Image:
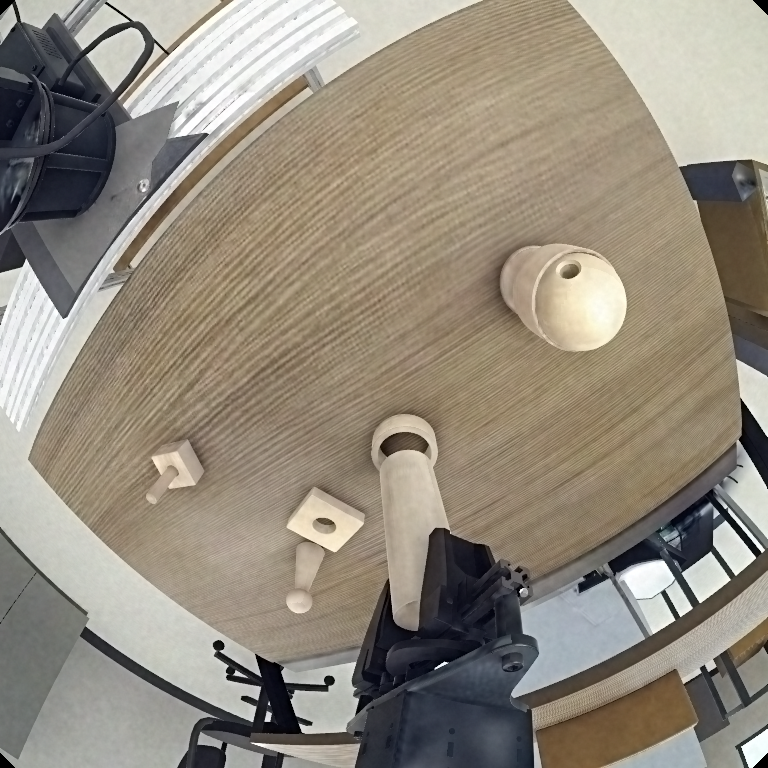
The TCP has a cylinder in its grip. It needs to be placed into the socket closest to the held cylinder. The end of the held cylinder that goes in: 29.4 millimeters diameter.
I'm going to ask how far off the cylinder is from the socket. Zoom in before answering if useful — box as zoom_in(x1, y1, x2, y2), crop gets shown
zoom_in(250, 350, 530, 630)
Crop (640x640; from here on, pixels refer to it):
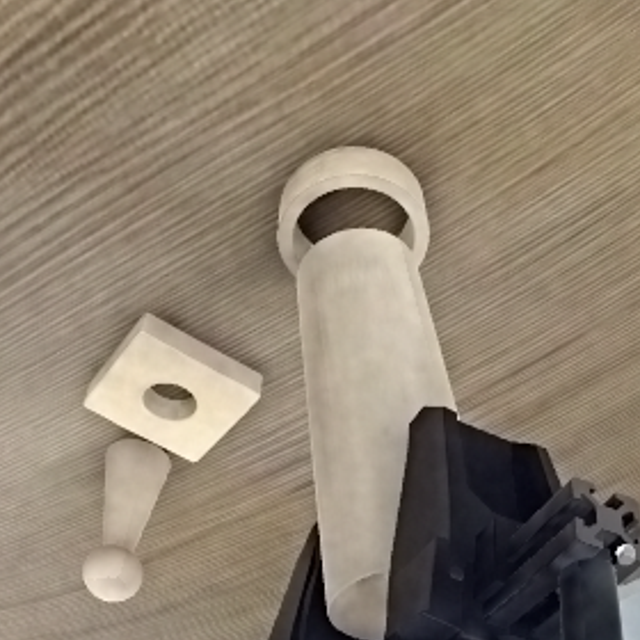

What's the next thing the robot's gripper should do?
Tilt the cylinder's rear end 5 deg to the left and 3 deg toward the viewer, pivoting on its leading end. Move the cylinder 5.7 mm away from the viewer. Then push it straight in.

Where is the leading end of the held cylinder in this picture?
x=356, y=274

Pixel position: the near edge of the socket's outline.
x=350, y=187

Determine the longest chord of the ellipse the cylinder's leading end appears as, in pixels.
121 px

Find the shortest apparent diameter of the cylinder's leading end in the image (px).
92 px

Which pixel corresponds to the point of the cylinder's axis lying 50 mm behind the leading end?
x=385, y=432

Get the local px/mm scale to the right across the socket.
3.7

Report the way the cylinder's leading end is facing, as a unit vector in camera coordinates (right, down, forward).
[-0.07, -0.44, 0.90]

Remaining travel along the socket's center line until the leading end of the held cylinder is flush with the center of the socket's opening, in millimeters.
23.2 mm

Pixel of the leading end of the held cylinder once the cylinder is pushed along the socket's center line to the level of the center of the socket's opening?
x=354, y=222

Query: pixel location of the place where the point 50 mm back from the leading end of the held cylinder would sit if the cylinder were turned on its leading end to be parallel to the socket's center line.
x=363, y=425

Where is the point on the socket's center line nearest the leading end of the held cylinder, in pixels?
x=355, y=293
